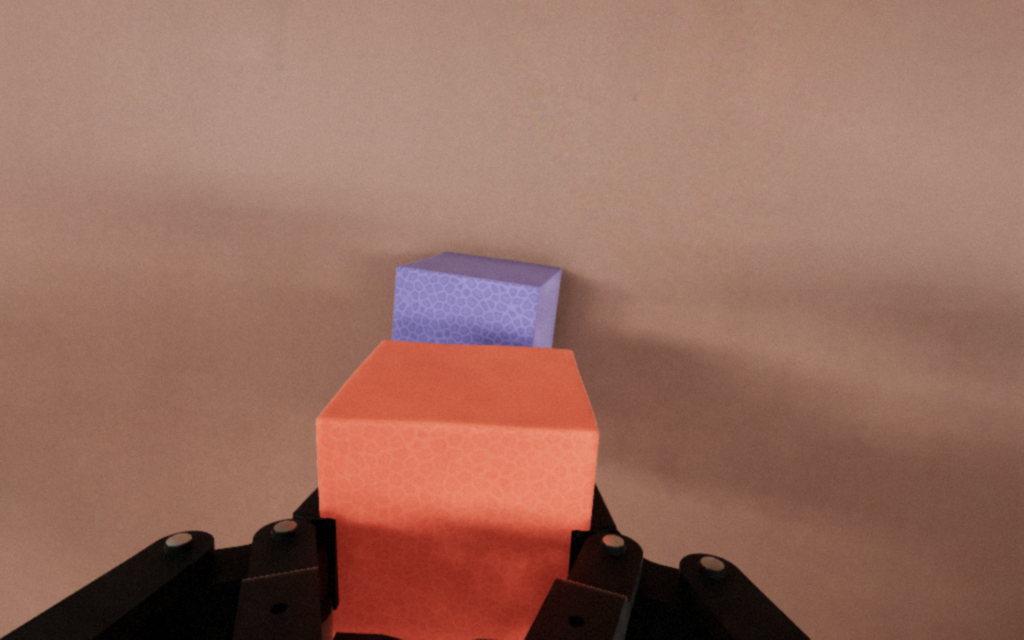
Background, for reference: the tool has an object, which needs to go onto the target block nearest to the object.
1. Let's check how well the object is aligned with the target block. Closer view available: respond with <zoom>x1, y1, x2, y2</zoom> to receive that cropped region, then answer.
<zoom>200, 120, 720, 640</zoom>
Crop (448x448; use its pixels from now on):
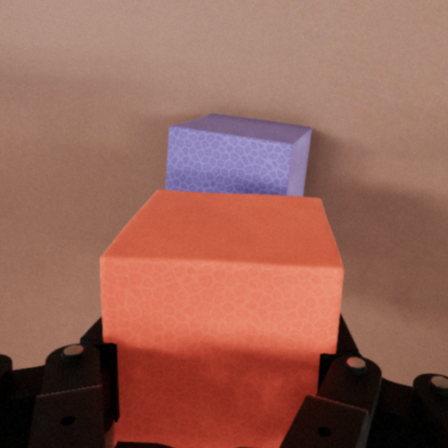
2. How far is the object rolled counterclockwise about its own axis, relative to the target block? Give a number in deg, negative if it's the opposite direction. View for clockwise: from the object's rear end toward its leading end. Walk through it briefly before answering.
Across its leading end, its midline runs from [156, 264] to [315, 273]
Matched to the target block, that would run from [156, 260] to [314, 277]
So it's rolled about 4° counterclockwise
=> 4
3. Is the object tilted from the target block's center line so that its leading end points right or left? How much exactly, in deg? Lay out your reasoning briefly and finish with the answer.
Leading end at [236, 268]
50 mm back along its center line: [221, 347]
If it were straight, that would be at [185, 340]
The difference has a component of 34.8 px right
At about 3.4 px/mm, that's 34.8 / 3.4 = 10.2 mm
Its rear end leans asin(10.2 / 50) = 12° that way, so its leading end points left
=> left, 12°
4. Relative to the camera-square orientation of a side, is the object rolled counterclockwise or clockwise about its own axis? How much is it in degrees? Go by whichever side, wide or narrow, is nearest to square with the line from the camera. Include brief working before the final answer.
Across its leading end, its midline runs from [156, 264] to [315, 273]
Square to the camera, that would run from [157, 254] to [313, 282]
So it's rolled about 8° counterclockwise
=> counterclockwise, 8°
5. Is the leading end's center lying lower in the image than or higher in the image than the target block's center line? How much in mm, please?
lower, 15.4 mm
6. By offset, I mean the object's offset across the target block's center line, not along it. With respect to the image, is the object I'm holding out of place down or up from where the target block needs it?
down
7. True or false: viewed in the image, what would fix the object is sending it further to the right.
False
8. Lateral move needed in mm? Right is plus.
-19.2 mm
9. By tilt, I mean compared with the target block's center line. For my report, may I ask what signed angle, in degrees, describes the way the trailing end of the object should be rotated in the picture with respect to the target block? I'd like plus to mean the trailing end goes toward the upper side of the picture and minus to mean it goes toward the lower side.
+2°
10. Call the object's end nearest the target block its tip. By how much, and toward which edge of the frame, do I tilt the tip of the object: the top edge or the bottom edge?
2° toward the bottom edge
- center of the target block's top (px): [222, 197]
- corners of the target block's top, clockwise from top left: [167, 124], [293, 143], [277, 268], [159, 244]
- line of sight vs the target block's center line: 24°
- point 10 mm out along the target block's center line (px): [216, 203]
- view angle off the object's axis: 26°
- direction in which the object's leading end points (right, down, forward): [0.02, -0.24, 0.97]
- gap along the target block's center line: 43.8 mm
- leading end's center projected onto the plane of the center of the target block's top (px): [262, 231]
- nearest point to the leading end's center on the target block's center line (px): [187, 226]
